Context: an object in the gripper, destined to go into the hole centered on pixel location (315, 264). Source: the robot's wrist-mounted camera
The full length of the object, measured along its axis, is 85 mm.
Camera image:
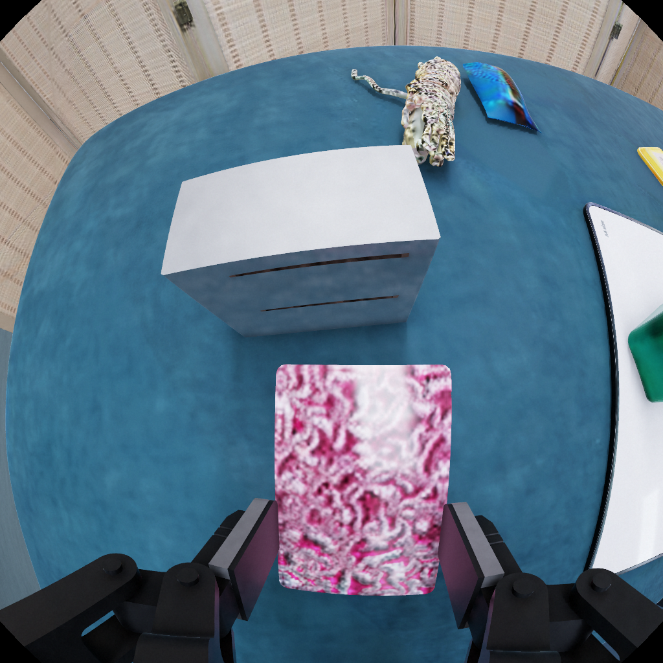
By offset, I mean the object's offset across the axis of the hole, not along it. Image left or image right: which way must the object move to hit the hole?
Image left
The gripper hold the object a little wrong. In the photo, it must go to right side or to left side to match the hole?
Left side
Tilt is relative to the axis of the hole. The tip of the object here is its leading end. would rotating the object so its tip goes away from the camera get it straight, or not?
yes
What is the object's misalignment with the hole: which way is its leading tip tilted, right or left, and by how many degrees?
Right, 5 degrees
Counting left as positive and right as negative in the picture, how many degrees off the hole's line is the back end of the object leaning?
5°
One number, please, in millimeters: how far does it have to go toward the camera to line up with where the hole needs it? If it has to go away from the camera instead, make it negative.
+5 mm
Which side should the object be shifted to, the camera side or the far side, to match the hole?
The camera side, 5 mm.
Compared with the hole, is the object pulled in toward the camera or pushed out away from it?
Pushed out
